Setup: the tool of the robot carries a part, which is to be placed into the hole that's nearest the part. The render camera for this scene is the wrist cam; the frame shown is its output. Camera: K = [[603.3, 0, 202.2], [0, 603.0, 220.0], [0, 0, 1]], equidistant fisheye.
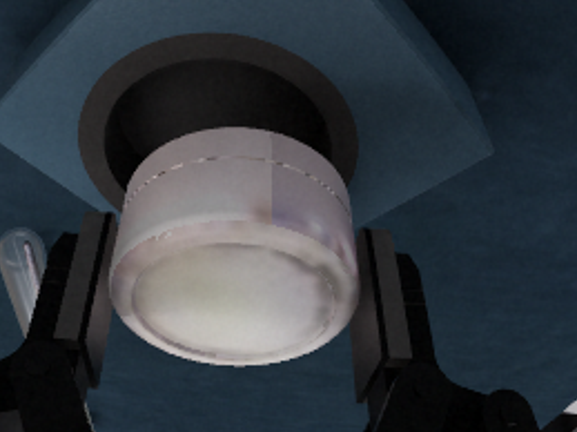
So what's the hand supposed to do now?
Move the part 6.9 mm left and 5.6 mm closer to the camera. Then slide it straight in.
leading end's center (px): (237, 210)
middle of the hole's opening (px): (216, 155)
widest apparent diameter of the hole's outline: 228 px
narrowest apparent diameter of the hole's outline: 172 px
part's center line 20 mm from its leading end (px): (234, 270)
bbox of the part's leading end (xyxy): [127, 123, 347, 277]
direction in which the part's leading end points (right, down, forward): [0.07, -0.74, 0.67]
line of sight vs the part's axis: 47 deg
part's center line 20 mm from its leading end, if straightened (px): (233, 270)
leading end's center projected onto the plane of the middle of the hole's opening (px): (239, 172)
